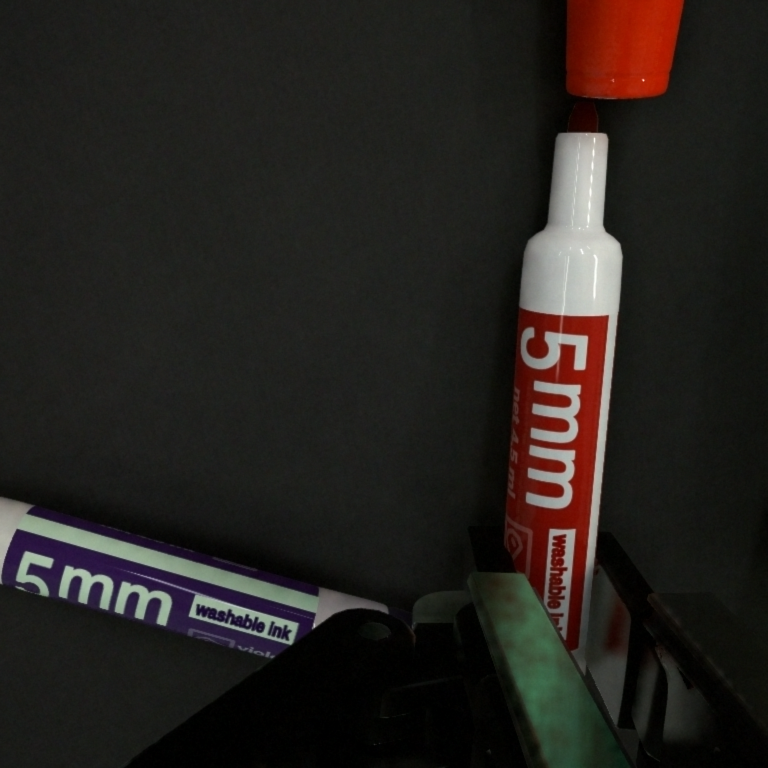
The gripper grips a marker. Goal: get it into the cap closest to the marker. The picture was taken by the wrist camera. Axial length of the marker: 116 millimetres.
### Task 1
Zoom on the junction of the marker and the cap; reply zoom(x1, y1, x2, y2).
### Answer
zoom(430, 80, 700, 350)
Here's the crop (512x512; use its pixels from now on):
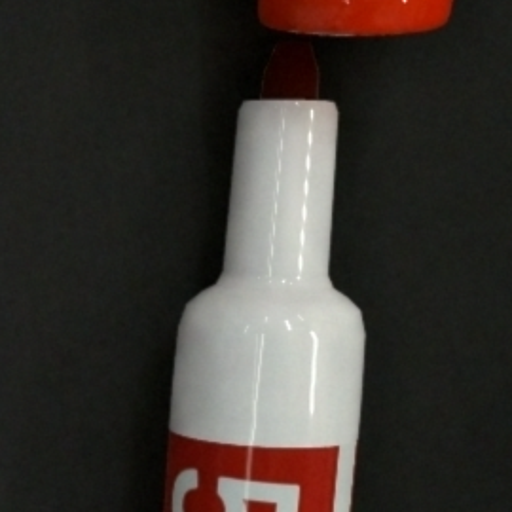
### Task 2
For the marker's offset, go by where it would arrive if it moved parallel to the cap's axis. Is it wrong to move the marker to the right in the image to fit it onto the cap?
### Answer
No
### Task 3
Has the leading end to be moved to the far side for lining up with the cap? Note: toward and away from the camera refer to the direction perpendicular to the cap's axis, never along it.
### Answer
No
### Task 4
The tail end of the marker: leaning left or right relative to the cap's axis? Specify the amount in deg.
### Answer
1° right
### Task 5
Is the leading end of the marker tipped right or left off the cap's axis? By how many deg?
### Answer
1° left
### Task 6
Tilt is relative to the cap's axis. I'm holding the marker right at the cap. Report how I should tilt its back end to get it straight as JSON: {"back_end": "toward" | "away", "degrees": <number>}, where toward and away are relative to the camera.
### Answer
{"back_end": "away", "degrees": 13}
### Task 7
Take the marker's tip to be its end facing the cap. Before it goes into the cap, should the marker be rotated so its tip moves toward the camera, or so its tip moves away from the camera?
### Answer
It should be rotated so its tip moves toward the camera.
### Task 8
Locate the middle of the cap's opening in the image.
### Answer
(351, 23)
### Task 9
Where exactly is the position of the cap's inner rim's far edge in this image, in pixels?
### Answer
(351, 13)
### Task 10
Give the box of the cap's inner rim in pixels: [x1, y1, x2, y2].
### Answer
[269, 13, 435, 34]
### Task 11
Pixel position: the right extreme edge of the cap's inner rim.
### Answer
(436, 23)
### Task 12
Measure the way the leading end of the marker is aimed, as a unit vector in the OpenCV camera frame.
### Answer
[0.02, -0.97, -0.25]
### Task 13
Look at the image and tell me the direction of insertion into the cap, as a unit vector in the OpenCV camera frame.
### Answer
[-0.03, -0.89, -0.45]
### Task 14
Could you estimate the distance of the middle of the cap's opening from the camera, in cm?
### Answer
14.1 cm
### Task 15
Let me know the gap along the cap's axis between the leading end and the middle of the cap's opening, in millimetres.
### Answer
2.4
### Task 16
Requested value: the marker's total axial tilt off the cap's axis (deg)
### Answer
13
